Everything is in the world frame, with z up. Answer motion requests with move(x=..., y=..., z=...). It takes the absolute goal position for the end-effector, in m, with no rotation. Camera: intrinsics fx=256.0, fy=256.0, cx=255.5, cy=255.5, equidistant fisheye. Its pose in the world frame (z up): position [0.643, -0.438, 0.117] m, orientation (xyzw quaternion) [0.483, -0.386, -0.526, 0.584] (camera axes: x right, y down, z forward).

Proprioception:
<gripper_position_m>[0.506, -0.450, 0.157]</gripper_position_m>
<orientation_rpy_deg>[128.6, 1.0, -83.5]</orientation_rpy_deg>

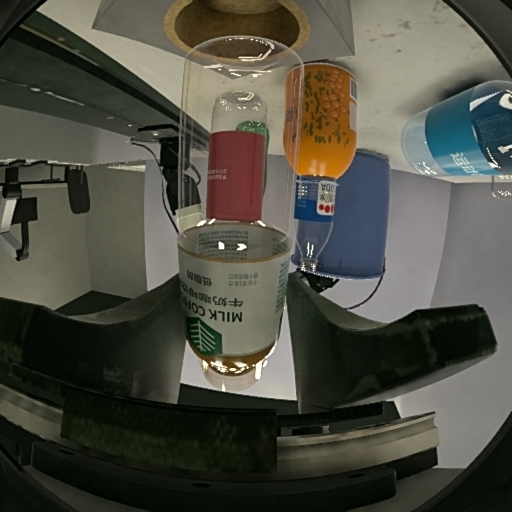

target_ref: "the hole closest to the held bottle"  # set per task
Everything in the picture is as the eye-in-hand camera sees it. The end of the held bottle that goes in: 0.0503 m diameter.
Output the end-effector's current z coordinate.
0.157 m
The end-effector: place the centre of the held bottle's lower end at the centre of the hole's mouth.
move(x=0.506, y=-0.445, z=0.144)
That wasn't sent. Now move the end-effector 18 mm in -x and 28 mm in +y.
move(x=0.488, y=-0.422, z=0.157)
